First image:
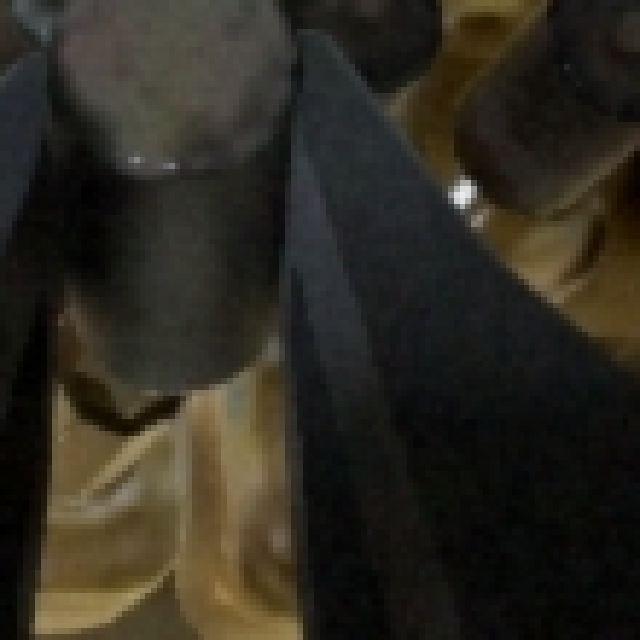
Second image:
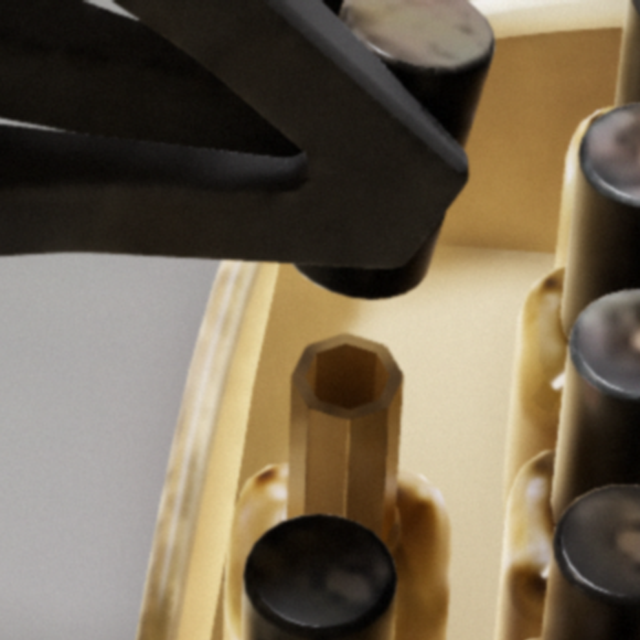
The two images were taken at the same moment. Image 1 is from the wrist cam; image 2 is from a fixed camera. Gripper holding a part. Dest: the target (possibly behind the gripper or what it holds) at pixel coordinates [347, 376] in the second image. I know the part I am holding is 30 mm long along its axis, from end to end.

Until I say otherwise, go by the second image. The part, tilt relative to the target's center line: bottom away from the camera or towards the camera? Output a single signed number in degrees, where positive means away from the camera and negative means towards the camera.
-12

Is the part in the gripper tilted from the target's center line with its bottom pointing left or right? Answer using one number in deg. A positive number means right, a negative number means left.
-11

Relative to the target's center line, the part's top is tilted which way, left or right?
Right

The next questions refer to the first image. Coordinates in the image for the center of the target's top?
(124, 355)

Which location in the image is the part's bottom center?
(176, 285)

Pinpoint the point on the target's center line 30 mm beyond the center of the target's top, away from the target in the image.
(205, 243)

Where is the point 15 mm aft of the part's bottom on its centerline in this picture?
(174, 176)

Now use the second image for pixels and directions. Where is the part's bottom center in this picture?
(353, 254)

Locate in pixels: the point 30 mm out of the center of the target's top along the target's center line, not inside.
(355, 188)

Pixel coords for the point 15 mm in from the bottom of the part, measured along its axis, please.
(386, 138)

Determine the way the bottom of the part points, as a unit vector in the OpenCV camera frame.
[-0.20, 0.73, 0.65]

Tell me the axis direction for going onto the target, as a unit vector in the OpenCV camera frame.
[-0.01, 0.60, 0.80]

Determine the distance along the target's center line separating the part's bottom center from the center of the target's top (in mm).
19.9

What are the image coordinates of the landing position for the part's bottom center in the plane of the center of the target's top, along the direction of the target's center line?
(347, 377)

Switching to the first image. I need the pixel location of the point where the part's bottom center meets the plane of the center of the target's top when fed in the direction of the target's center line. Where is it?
(125, 355)

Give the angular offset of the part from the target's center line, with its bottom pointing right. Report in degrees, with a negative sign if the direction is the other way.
12
